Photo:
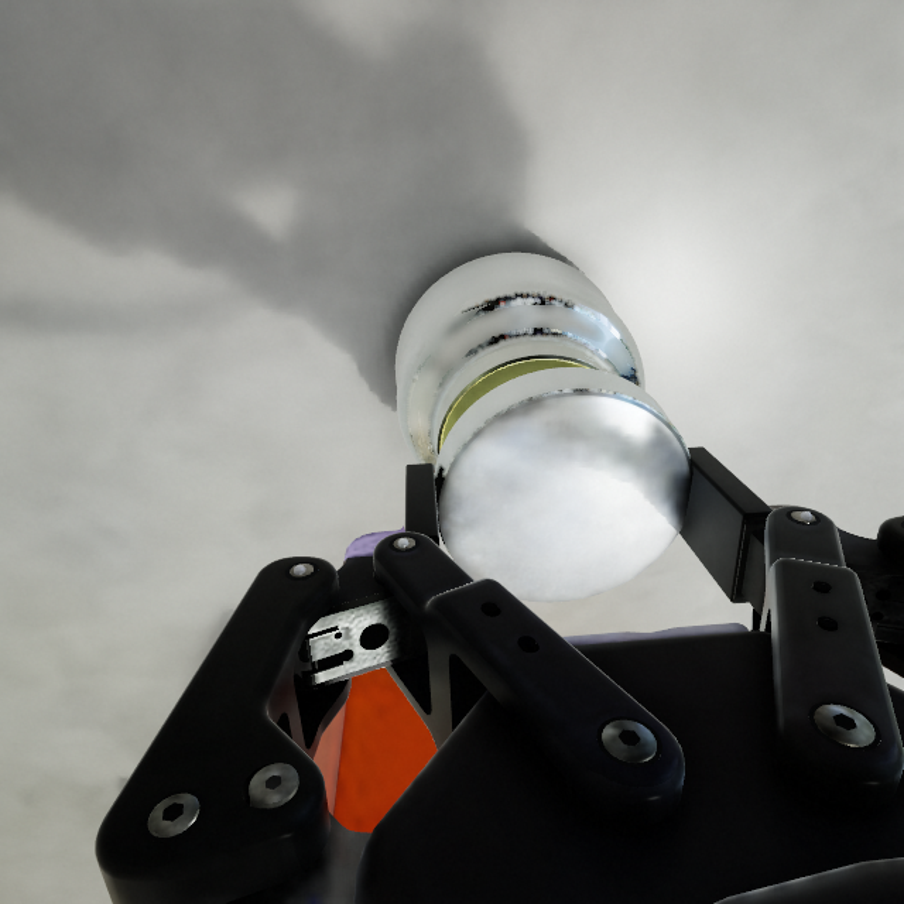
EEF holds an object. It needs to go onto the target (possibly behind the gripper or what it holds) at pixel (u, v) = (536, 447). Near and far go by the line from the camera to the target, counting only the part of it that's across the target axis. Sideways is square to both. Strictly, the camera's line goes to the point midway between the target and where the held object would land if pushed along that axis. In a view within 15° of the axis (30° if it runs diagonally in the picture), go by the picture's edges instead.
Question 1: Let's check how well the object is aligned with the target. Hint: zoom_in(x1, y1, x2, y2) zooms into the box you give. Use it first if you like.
zoom_in(310, 250, 750, 690)
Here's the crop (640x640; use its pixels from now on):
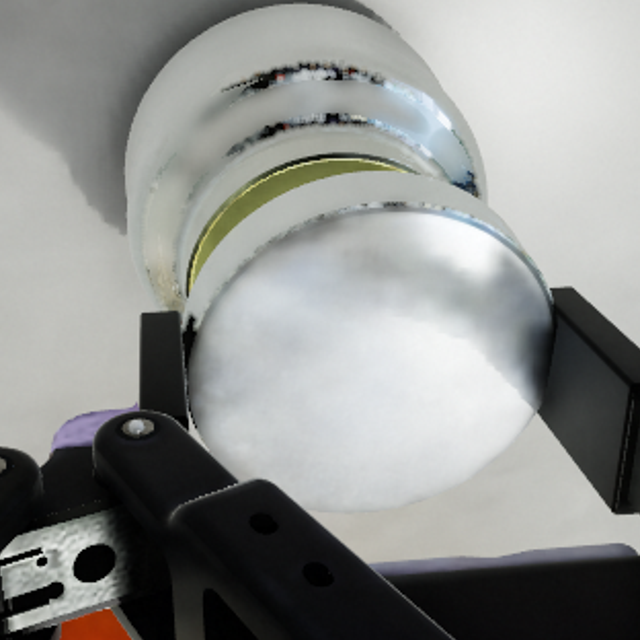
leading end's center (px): (358, 334)
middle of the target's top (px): (329, 288)
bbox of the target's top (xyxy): [184, 156, 468, 402]
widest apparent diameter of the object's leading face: 360 px
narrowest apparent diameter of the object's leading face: 293 px
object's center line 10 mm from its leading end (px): (369, 366)
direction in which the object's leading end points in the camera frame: [-0.07, -0.51, 0.86]

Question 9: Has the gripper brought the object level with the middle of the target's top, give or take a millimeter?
no
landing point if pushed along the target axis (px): (336, 275)

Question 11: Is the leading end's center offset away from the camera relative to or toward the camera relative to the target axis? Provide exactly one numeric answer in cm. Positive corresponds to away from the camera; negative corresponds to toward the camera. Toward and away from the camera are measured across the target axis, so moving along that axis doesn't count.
-0.23

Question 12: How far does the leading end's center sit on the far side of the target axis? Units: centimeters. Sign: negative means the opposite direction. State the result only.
-0.23

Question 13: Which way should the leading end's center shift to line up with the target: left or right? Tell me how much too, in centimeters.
left, 0.23 cm

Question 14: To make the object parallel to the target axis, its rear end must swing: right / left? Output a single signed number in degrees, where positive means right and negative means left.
0

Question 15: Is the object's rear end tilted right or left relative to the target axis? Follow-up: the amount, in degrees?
0 degrees

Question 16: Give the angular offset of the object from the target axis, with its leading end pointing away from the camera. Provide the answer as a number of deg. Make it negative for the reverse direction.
1

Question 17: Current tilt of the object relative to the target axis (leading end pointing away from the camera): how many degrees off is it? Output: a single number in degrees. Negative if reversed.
1

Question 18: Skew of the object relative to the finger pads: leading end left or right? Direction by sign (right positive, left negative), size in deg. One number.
-1
